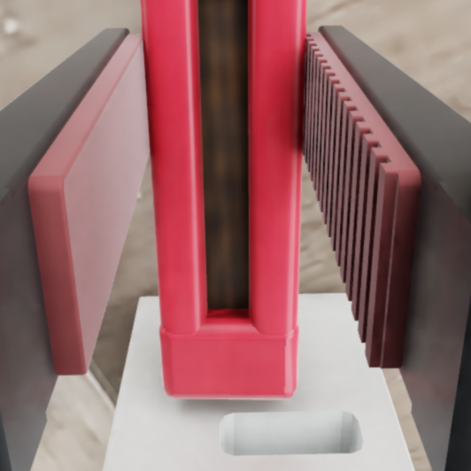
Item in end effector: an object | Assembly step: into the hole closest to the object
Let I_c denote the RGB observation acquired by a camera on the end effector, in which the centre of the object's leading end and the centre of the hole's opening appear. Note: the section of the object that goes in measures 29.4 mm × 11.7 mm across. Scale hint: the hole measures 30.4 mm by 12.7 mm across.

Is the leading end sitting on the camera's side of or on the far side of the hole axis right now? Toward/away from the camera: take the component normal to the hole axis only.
Far side
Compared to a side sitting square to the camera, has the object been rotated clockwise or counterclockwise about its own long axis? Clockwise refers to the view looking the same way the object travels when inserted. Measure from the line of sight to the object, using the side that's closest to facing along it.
Clockwise
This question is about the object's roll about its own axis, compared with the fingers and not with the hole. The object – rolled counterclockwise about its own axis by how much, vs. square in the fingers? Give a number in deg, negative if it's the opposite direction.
-3
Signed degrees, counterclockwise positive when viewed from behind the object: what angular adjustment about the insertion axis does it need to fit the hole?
+2
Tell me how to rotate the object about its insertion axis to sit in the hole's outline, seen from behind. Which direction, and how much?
Counterclockwise, 2 degrees
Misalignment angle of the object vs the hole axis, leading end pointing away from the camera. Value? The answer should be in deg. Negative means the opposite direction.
-1
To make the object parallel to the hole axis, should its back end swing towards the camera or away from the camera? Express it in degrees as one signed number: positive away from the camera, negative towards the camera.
-1
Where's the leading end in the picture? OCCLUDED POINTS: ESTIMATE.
(230, 387)
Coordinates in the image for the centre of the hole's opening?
(290, 432)
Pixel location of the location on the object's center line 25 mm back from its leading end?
(228, 290)
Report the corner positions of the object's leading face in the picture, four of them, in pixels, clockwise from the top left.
(169, 372), (293, 373), (295, 404), (163, 403)
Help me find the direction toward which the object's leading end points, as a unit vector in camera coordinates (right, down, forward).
[0.01, 0.92, 0.39]
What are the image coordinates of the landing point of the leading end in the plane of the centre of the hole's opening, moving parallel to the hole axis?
(230, 407)
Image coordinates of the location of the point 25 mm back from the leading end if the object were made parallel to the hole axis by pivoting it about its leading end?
(228, 291)
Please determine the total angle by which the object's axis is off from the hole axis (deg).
1
